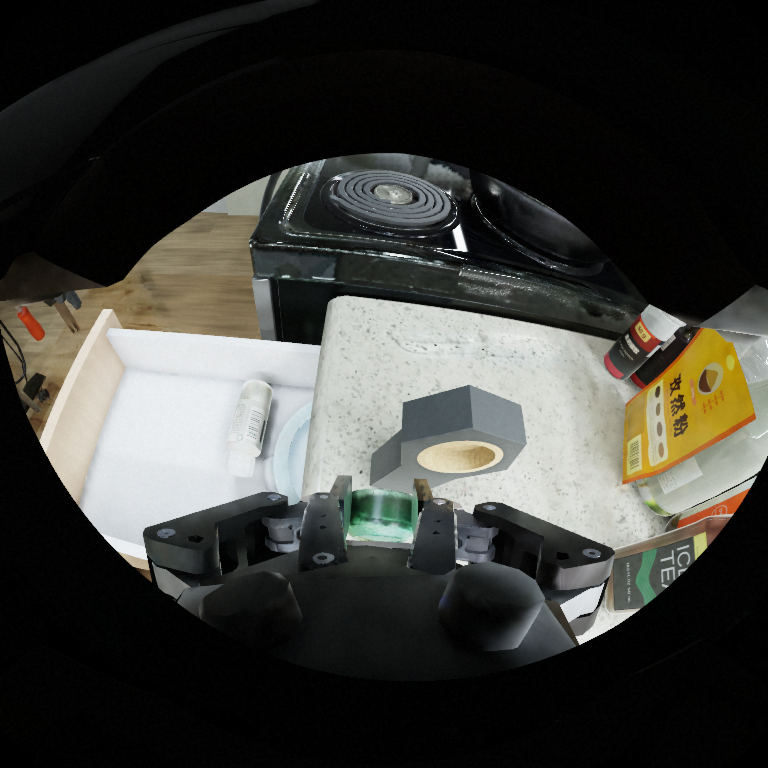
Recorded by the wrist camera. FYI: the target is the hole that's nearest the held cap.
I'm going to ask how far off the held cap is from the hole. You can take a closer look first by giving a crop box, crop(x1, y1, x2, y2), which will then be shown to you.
crop(210, 290, 620, 700)
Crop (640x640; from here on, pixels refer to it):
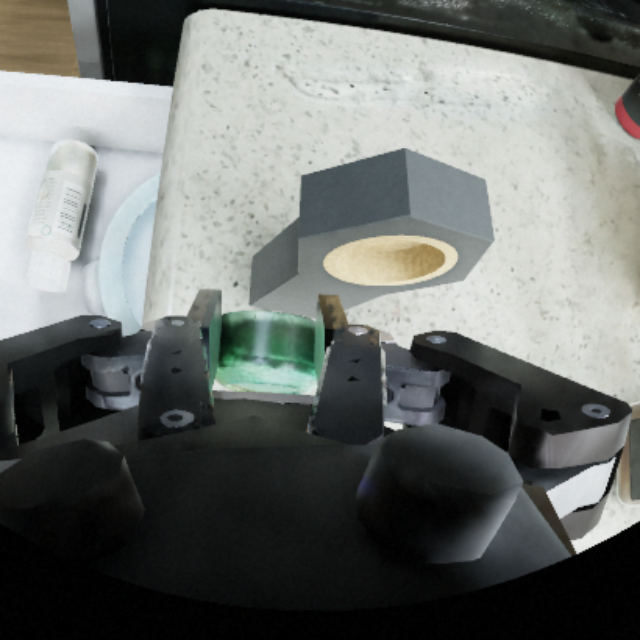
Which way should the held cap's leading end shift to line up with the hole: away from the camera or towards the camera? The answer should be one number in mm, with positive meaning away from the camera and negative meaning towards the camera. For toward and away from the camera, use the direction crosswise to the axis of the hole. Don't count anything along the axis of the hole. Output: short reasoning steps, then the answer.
Leading end at (269, 326), hole at (390, 263)
Gap along the axis ≈ 26.6 mm
Pushed straight in, it lands at (273, 256)
Its miss has a component of 6.7 px towards the camera
Scale that way ≈ 1.0 px/mm
Offset = 6.7 / 1.0 = 6.7 mm
=> 6.7
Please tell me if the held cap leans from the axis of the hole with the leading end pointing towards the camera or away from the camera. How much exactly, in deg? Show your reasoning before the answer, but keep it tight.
If it were straight, the held cap would be seen about 75° from end-on
It's seen about 75° from end-on
Its back end leans 75 - 75 = 0°
=> 0 degrees
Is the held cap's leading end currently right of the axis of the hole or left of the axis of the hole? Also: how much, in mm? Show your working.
Leading end at (269, 326), hole at (390, 263)
Gap along the axis ≈ 26.6 mm
Pushed straight in, it lands at (273, 256)
Its miss has a component of 117.8 px left
Scale that way ≈ 2.7 px/mm
Offset = 117.8 / 2.7 = 43.6 mm
=> 43.6 mm left
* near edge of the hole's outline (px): (396, 241)
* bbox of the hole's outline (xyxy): [335, 241, 445, 282]
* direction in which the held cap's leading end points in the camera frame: [0.07, -0.83, 0.55]
